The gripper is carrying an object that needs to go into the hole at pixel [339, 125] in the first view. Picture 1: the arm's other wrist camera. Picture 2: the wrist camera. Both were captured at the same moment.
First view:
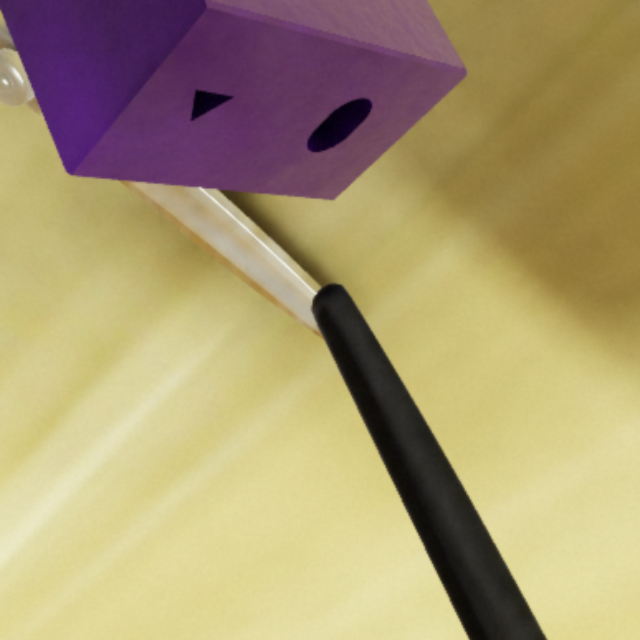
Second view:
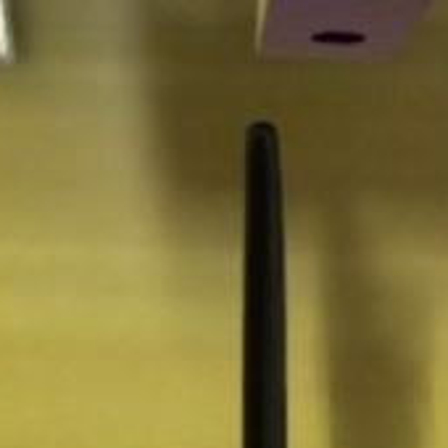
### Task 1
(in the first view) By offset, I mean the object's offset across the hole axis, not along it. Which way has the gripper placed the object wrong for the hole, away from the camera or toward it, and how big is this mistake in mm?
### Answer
Away from the camera, 5.8 mm.
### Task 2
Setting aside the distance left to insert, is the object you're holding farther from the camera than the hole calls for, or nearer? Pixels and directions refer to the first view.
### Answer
Farther
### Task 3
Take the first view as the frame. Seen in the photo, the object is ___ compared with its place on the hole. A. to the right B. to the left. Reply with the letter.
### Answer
B
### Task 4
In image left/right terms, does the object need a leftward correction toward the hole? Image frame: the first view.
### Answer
No
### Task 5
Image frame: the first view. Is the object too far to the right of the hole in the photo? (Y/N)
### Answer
N
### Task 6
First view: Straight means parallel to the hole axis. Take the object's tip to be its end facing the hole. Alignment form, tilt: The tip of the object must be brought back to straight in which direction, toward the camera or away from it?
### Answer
The tip must be brought back 3° toward the camera.
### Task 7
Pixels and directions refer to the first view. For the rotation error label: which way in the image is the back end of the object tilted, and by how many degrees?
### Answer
Right, 2°
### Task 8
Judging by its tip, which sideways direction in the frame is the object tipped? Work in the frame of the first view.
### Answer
Left
